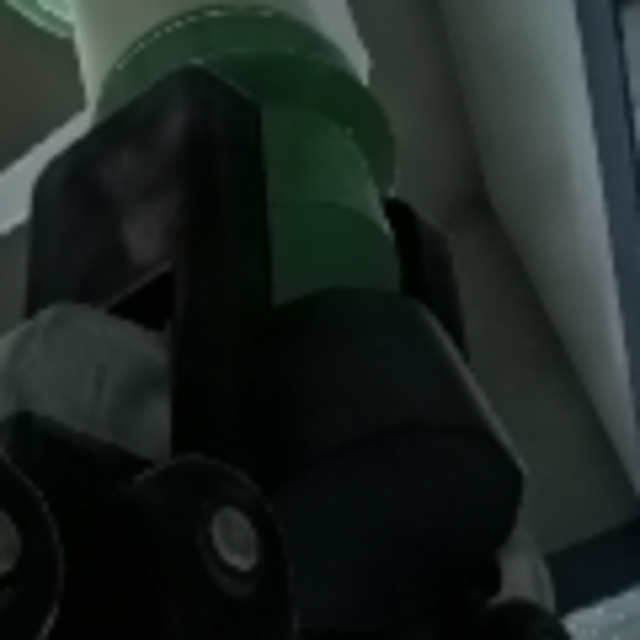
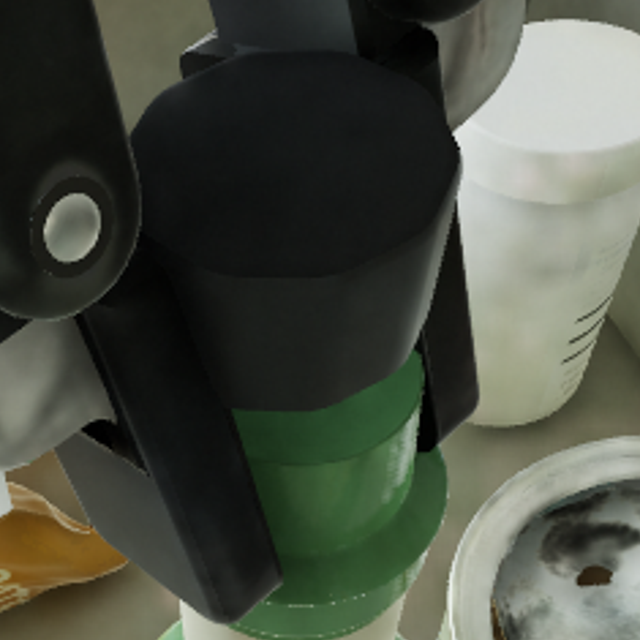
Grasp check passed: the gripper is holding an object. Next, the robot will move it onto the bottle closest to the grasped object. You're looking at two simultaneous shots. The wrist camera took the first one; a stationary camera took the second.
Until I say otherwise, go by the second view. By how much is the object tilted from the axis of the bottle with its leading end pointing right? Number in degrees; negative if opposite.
-1
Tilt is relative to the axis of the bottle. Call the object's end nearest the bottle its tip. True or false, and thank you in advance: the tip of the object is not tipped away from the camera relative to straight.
False
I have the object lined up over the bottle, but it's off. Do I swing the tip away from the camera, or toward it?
Toward the camera.
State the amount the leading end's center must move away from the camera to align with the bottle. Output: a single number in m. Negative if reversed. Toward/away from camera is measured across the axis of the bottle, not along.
0.0008
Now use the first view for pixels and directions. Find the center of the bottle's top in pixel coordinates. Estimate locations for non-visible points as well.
(283, 299)
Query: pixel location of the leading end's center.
(318, 397)
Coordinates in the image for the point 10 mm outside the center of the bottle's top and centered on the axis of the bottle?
(312, 385)
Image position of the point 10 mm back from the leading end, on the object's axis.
(358, 489)
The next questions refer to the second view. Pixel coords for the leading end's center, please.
(275, 299)
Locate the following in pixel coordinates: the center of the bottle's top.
(300, 370)
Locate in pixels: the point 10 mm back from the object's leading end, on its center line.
(280, 204)
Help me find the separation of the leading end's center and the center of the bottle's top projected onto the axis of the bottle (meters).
0.0093 m
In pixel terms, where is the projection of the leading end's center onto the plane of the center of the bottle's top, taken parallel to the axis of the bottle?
(273, 377)
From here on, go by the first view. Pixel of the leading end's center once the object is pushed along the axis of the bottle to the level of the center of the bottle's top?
(291, 318)
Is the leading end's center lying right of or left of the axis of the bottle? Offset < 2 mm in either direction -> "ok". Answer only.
ok
